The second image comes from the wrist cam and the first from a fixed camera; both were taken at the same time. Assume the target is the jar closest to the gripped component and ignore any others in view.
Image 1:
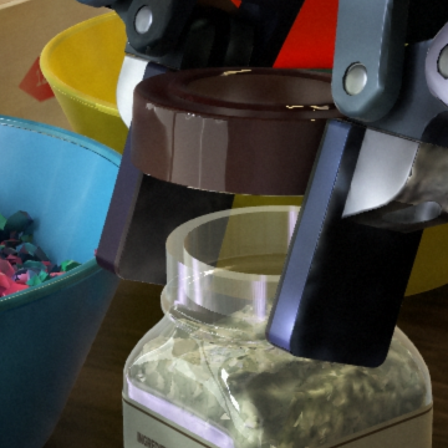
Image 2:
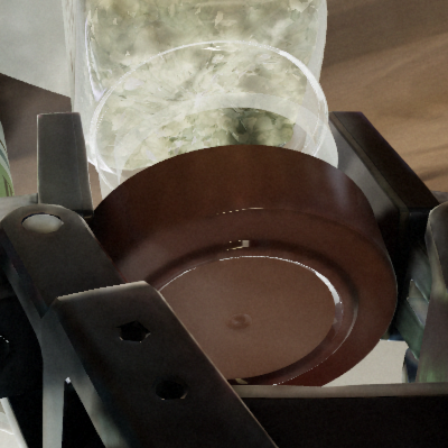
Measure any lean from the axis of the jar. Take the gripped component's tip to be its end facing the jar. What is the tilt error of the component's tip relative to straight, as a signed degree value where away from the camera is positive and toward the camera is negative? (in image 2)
+5°

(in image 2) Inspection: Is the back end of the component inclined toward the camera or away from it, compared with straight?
The back end is inclined 5° toward the camera.

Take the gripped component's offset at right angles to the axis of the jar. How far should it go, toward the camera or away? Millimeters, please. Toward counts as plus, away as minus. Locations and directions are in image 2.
+1.1 mm

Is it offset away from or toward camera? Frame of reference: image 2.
Away

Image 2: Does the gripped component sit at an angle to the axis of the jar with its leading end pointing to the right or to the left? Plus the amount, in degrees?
0°
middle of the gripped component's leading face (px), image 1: [264, 163]
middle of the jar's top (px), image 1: [277, 241]
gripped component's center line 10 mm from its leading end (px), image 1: [266, 105]
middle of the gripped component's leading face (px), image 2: [224, 255]
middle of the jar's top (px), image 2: [219, 179]
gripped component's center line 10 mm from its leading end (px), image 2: [235, 307]
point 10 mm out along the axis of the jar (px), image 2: [230, 228]
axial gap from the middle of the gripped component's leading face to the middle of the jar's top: 13.9 mm
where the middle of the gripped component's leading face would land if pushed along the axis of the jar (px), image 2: [209, 186]
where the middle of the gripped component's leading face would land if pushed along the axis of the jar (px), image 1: [264, 241]
